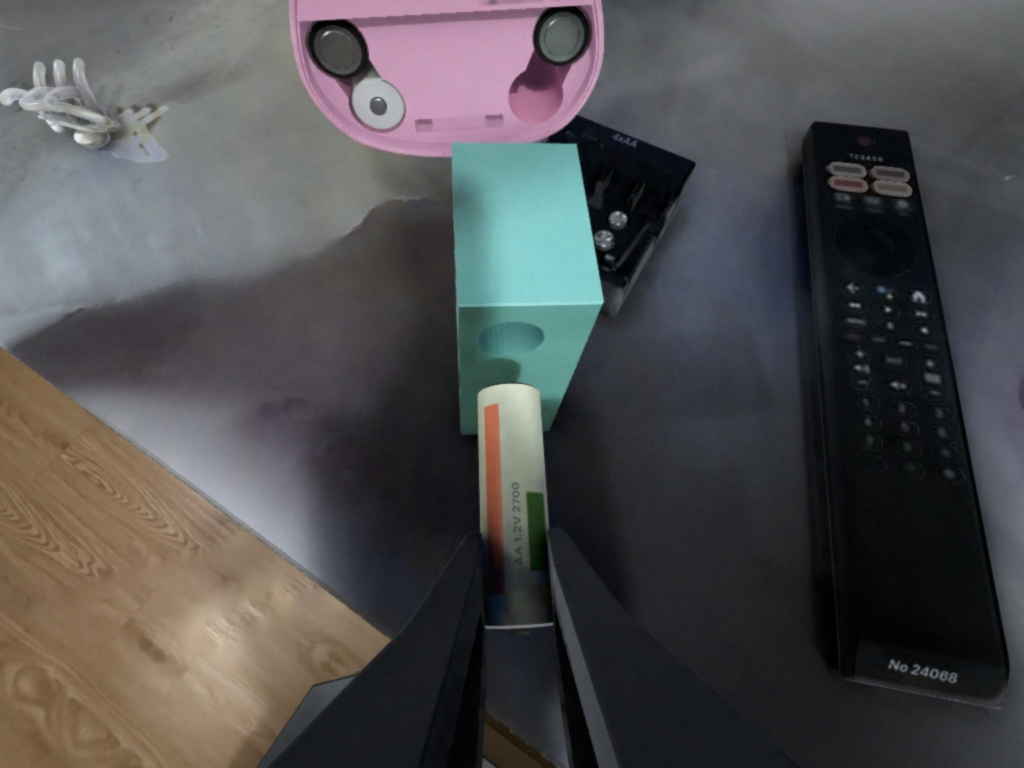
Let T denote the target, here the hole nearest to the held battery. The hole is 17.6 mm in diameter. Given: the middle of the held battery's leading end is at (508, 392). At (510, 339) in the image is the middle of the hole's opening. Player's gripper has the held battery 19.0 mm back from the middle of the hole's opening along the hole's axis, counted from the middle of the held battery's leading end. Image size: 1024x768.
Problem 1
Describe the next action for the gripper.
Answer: Swing the held battery's rear end 2.6° towards the camera, pivoting on its leading end. Shift the held battery 1.6 mm right and 9.8 mm away from the camera. Then guide it straight in.
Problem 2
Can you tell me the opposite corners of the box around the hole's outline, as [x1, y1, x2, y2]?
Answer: [477, 321, 544, 355]
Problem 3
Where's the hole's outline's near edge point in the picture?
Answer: (509, 322)
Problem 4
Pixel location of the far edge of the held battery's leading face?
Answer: (509, 402)
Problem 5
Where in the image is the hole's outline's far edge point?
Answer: (511, 355)
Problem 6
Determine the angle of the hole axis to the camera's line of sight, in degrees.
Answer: 60.8°
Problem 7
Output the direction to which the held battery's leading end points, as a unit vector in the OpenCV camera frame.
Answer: [-0.04, -0.93, 0.37]
